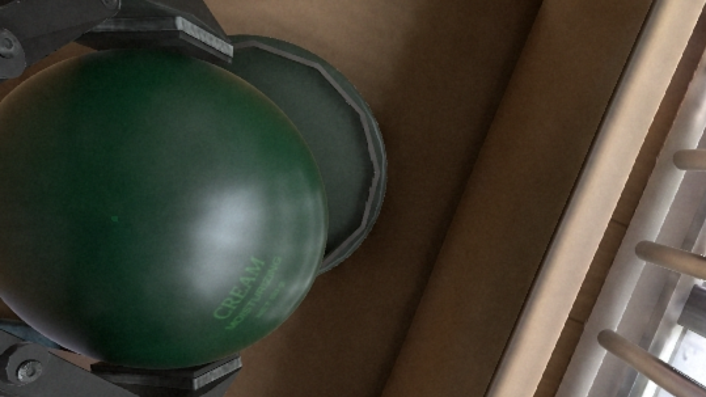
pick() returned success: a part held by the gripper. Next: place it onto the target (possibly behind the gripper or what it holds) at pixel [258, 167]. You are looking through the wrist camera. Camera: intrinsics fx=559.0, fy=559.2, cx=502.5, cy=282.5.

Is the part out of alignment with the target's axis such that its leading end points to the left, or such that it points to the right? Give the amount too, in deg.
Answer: 3 degrees right
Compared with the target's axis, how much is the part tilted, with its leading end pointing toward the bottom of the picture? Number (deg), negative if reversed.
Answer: 5
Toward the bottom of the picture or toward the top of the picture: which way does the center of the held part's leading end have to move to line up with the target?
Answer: Up
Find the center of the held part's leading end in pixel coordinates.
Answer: (167, 214)
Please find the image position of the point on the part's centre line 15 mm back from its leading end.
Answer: (143, 216)
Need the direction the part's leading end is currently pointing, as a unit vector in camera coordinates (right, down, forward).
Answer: [-0.23, -0.14, 0.96]
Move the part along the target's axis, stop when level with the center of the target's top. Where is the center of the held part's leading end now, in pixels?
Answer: (193, 204)
